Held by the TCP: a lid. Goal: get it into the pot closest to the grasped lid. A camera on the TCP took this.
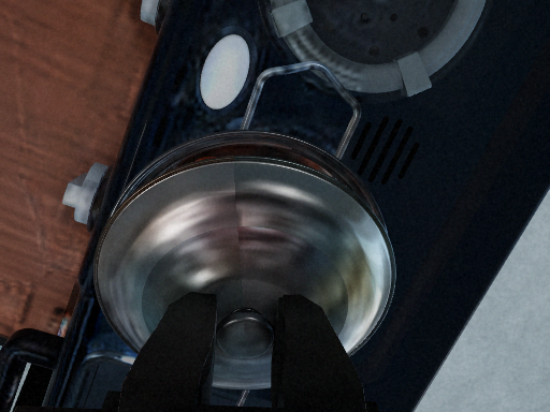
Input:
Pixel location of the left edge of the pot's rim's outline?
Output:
[105, 277]

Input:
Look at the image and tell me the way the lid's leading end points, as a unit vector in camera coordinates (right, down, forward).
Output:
[-0.03, -0.53, 0.85]

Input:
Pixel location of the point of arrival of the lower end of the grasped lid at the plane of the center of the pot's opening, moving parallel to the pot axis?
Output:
[245, 267]

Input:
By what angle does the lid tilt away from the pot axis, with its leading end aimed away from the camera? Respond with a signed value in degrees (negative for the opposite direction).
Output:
-12

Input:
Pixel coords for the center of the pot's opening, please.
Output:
[248, 272]

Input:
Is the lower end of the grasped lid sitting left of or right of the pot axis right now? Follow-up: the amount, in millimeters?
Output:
0.7 mm left

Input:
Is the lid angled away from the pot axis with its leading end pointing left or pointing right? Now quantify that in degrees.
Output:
2° right

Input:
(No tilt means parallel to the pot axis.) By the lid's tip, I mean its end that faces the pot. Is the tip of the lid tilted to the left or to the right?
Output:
The tip is tilted to the right.

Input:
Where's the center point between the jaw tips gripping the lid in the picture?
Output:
[245, 323]

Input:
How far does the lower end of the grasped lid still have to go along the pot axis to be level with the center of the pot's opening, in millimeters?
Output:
13.9 mm

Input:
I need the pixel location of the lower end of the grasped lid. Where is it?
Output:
[246, 286]

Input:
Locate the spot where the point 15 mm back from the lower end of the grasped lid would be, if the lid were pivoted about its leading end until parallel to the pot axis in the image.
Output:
[246, 310]

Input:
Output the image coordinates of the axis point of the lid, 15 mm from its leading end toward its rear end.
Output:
[245, 319]

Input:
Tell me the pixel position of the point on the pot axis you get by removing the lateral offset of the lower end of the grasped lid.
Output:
[248, 291]

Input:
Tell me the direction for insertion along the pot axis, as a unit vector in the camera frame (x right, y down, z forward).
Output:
[-0.06, -0.33, 0.94]

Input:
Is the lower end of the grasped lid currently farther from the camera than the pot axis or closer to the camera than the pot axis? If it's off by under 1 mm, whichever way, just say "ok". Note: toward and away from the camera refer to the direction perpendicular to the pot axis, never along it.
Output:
closer
